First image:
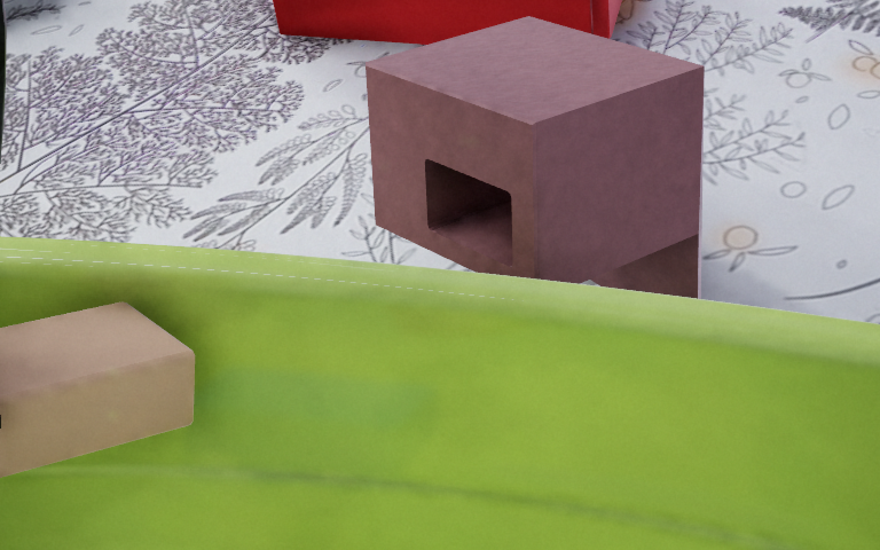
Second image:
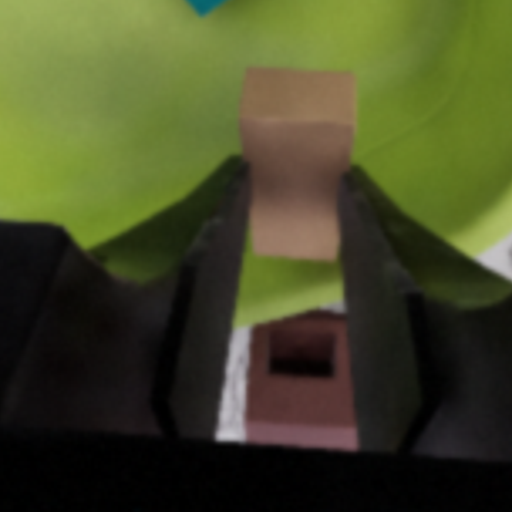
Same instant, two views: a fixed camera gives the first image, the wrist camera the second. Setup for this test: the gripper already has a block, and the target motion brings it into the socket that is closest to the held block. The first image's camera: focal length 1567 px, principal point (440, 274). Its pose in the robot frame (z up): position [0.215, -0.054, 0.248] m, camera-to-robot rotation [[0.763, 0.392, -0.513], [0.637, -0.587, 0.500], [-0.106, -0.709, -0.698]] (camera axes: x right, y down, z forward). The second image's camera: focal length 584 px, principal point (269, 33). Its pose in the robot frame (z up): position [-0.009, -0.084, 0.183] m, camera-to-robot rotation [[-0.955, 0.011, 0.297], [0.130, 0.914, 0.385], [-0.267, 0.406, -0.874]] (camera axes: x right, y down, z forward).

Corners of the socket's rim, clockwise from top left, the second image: (267, 329), (335, 333), (337, 378), (264, 374)
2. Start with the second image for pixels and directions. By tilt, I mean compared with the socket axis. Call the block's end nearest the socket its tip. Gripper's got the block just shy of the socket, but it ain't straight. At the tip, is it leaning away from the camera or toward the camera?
Away
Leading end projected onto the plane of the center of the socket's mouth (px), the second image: (293, 338)
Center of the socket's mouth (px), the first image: (467, 211)
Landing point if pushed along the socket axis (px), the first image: (478, 239)
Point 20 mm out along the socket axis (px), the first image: (391, 239)
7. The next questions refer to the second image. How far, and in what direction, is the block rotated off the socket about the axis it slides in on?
2.2 degrees clockwise
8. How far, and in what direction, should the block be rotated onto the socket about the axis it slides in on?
2.2 degrees counterclockwise
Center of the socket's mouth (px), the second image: (301, 353)
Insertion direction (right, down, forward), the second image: [0.02, 0.76, 0.65]
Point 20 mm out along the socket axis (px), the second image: (302, 330)
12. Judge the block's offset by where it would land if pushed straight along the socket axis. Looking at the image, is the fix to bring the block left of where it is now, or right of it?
The fix is to bring it right.
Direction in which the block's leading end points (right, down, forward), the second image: [0.03, 0.67, 0.74]
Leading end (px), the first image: (159, 361)
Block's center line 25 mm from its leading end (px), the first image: (30, 392)
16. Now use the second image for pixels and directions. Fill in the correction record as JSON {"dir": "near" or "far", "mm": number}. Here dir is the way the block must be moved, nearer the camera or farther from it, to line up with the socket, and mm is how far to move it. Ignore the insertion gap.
{"dir": "near", "mm": 5.3}
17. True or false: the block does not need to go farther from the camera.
True
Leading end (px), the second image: (295, 236)
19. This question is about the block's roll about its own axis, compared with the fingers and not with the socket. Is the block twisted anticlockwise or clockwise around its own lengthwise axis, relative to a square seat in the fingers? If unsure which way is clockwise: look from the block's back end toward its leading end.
Clockwise
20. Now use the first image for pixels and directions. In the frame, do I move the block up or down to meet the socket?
up
